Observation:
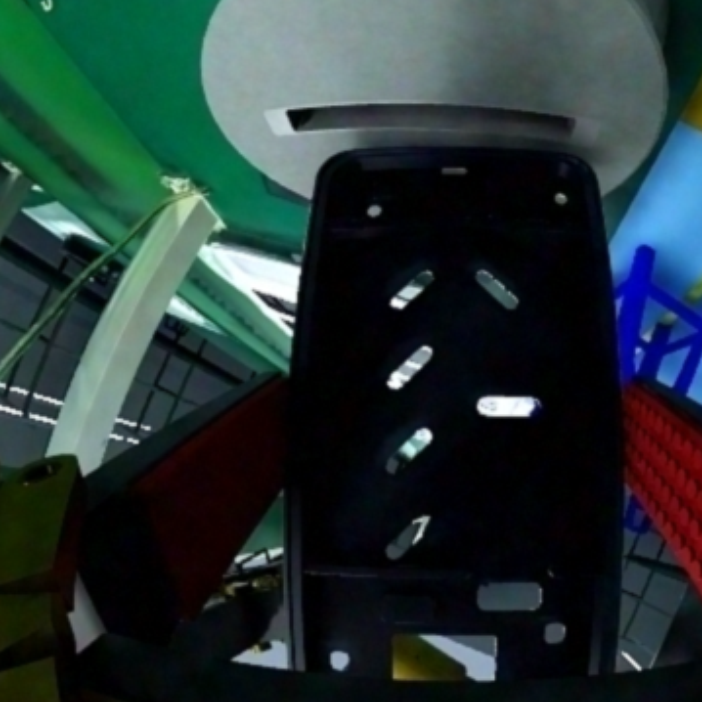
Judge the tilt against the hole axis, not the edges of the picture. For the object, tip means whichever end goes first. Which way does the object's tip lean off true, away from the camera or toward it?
Away
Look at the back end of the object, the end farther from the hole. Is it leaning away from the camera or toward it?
Toward it
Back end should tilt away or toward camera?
away
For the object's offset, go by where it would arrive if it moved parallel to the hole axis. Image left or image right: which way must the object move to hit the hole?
Image left
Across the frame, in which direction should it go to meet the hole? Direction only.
left
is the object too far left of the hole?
no
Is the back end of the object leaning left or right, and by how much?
Right, 5°
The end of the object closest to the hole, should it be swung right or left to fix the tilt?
It should be swung right.
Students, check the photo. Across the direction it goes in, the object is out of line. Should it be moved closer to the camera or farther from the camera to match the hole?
Closer
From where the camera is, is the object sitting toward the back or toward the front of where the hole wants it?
back
